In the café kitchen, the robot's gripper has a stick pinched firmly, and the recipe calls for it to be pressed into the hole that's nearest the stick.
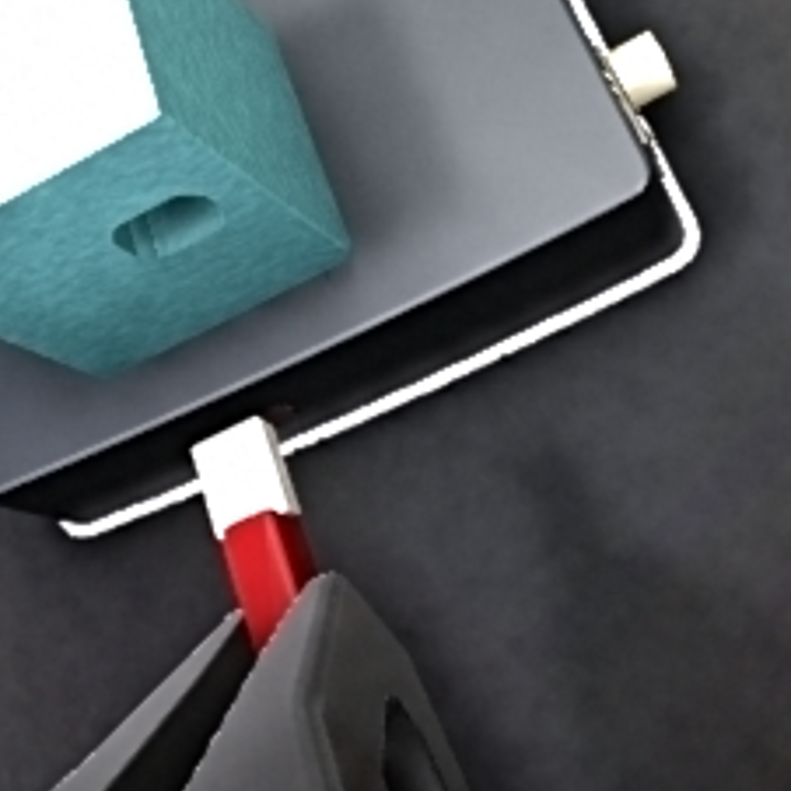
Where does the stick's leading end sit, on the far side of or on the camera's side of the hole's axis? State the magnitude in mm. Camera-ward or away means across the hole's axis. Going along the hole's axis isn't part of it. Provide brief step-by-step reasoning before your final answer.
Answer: Leading end at (232, 436), hole at (170, 227)
Gap along the axis ≈ 23.5 mm
Pushed straight in, it lands at (174, 243)
Its miss has a component of 16.8 px away from the camera
Scale that way ≈ 4.27 px/mm
Offset = 16.8 / 4.27 = 3.9 mm
Answer: 3.9 mm to the far side

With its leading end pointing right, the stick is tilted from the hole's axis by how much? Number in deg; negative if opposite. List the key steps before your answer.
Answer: Leading end at (232, 436)
10 mm back along its center line: (259, 523)
If it were straight, that would be at (260, 525)
The difference has a component of 1.2 px left
At about 10.04 px/mm, that's 1.2 / 10.04 = 0.1 mm
Its tail end leans asin(0.1 / 10) = 1° that way, so its leading end points right
Answer: 1

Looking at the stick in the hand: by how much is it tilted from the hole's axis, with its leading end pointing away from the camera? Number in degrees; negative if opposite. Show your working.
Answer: If it were straight, the stick would be seen about 71° from end-on
It's seen about 67° from end-on
Its tail end leans 71 - 67 = 4° towards the camera, so its leading end points away from the camera
Answer: 4

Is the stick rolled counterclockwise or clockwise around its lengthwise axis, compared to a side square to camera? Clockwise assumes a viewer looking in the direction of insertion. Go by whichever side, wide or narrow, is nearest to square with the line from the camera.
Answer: Counterclockwise
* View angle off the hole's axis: 62°
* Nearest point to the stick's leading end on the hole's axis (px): (229, 424)
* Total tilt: 5°
